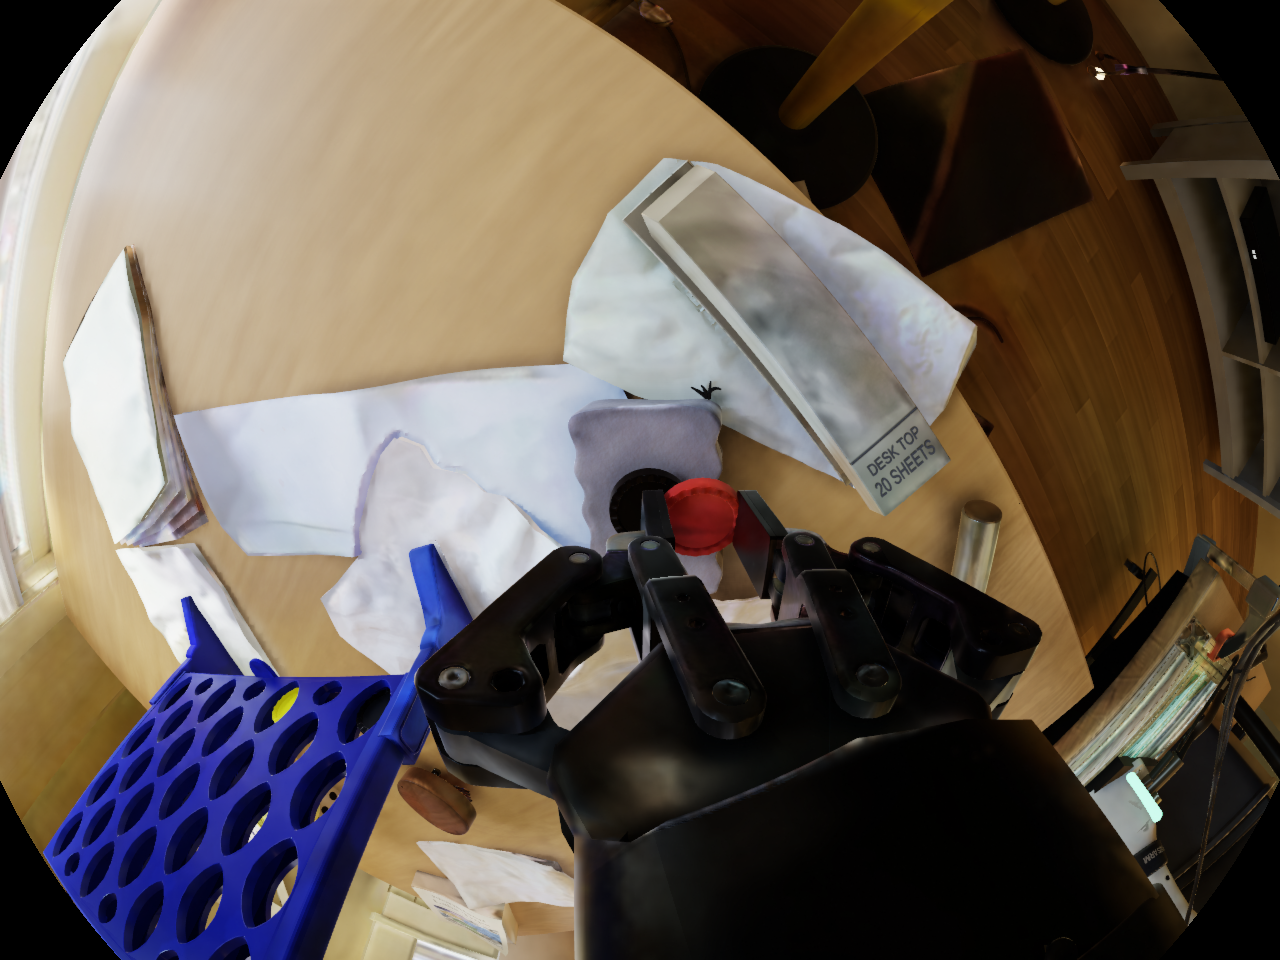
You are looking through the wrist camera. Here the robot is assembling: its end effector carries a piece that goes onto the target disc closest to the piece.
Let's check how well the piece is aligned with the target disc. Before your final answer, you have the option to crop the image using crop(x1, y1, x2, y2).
crop(570, 350, 910, 690)
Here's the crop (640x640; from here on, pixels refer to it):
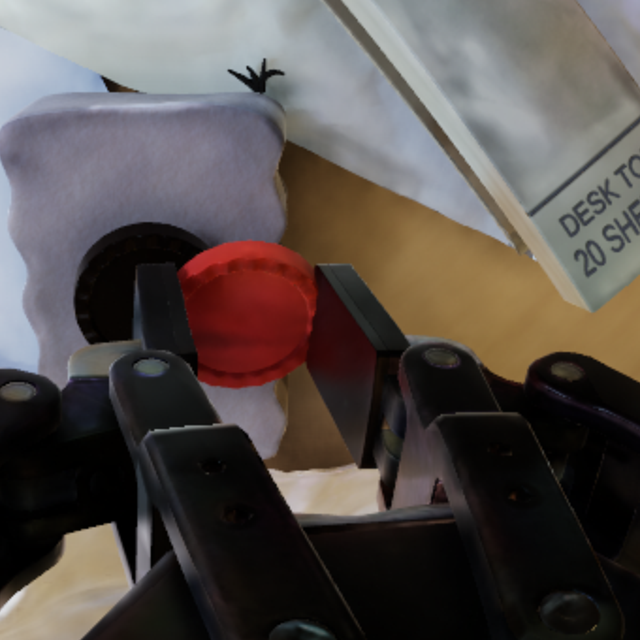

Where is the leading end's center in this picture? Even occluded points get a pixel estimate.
[243, 307]

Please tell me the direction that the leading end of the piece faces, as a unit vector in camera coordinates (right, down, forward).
[-0.06, -0.55, 0.83]

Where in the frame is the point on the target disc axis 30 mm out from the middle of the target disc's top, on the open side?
[148, 389]

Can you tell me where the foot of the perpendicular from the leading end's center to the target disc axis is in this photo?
[152, 320]

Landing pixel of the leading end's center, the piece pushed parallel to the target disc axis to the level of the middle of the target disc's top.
[241, 295]

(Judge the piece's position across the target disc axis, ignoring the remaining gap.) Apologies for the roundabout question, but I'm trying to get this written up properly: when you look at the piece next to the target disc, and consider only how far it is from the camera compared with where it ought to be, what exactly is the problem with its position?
It's too close to the camera

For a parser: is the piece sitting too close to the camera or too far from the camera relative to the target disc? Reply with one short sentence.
It is too close to the camera.

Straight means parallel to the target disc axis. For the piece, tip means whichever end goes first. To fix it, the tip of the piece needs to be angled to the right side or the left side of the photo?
It needs to be angled to the right side.

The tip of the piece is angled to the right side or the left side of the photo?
It is angled to the left side.

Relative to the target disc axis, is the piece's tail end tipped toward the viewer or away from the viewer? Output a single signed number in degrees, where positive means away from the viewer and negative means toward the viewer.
11

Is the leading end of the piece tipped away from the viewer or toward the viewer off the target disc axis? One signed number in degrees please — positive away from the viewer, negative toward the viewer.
-11
